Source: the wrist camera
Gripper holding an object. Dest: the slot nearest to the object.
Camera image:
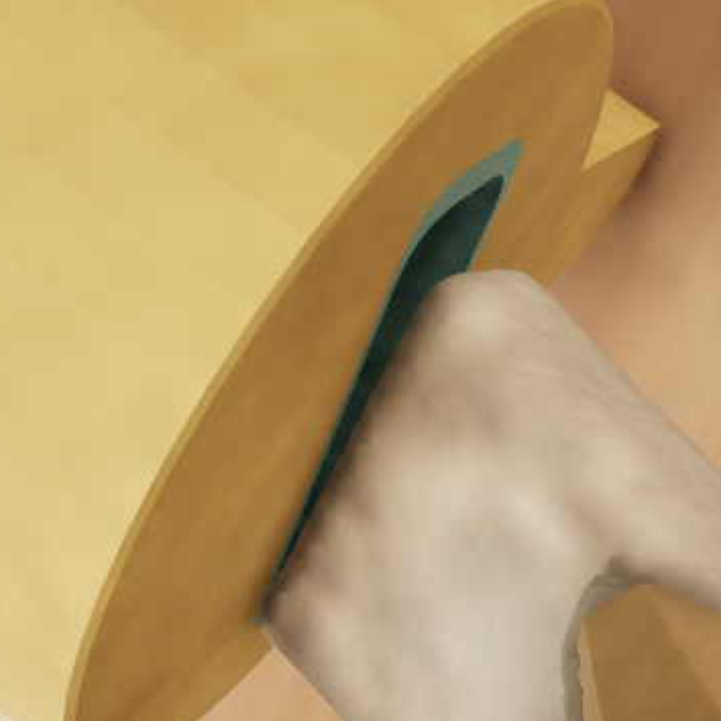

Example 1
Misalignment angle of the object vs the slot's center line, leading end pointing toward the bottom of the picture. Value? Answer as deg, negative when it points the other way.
-12
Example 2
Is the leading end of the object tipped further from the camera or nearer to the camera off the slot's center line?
Further
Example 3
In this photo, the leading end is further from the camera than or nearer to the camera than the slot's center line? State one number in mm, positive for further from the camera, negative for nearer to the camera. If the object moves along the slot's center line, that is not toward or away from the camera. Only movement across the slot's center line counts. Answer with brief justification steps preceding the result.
Leading end at (370, 448), slot at (375, 410)
Gap along the axis ≈ 2.8 mm
Pushed straight in, it lands at (354, 438)
Its miss has a component of 1.3 px nearer to the camera
Scale that way ≈ 1.44 px/mm
Offset = 1.3 / 1.44 = 0.9 mm
Answer: -0.9
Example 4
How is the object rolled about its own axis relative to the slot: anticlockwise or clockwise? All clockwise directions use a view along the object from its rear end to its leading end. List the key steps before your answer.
Across its leading end, its midline runs from (293, 595) to (467, 264)
Matched to the slot, that would run from (308, 589) to (451, 267)
So it's rolled about 5° clockwise
Answer: Clockwise
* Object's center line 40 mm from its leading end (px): (549, 644)
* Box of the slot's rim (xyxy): [256, 161, 516, 620]
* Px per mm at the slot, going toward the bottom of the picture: 6.8
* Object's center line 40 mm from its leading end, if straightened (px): (596, 599)
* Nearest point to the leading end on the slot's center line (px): (391, 420)
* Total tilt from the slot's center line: 20°
